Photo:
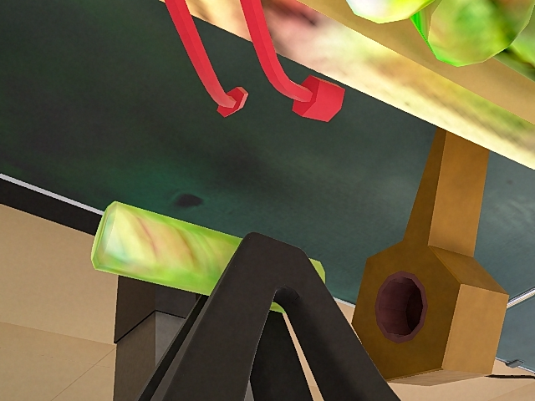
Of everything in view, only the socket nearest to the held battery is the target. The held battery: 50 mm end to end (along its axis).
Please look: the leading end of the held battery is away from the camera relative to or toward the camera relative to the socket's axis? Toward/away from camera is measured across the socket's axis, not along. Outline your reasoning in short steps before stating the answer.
Leading end at (311, 288), socket at (399, 306)
Gap along the axis ≈ 25.4 mm
Pushed straight in, it lands at (390, 304)
Its miss has a component of 9.3 px away from the camera
Scale that way ≈ 2.81 px/mm
Offset = 9.3 / 2.81 = 3.3 mm
Answer: away
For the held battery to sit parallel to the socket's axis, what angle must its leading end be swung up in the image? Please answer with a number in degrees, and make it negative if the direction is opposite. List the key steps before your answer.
Leading end at (311, 288)
50 mm back along its center line: (99, 233)
If it were straight, that would be at (97, 247)
The difference has a component of 14.7 px up in the image
At about 5.25 px/mm, that's 14.7 / 5.25 = 2.8 mm
Its back end leans asin(2.8 / 50) = 3° that way, so its leading end points down in the image
Answer: +3
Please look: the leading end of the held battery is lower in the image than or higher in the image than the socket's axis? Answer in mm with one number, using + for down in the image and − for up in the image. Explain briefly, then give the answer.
Leading end at (311, 288), socket at (399, 306)
Gap along the axis ≈ 25.4 mm
Pushed straight in, it lands at (390, 304)
Its miss has a component of 0.5 px up in the image
Scale that way ≈ 3.92 px/mm
Offset = 0.5 / 3.92 = 0.1 mm
Answer: -0.1
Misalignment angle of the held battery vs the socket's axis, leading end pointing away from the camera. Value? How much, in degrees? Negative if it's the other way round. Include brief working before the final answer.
Leading end at (311, 288)
50 mm back along its center line: (99, 233)
If it were straight, that would be at (97, 247)
The difference has a component of 2.0 px away from the camera
At about 0.95 px/mm, that's 2.0 / 0.95 = 2.1 mm
Its back end leans asin(2.1 / 50) = 2° that way, so its leading end points toward the camera
Answer: -2
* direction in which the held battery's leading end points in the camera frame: [0.86, 0.29, 0.41]
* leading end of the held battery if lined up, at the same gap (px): (319, 290)
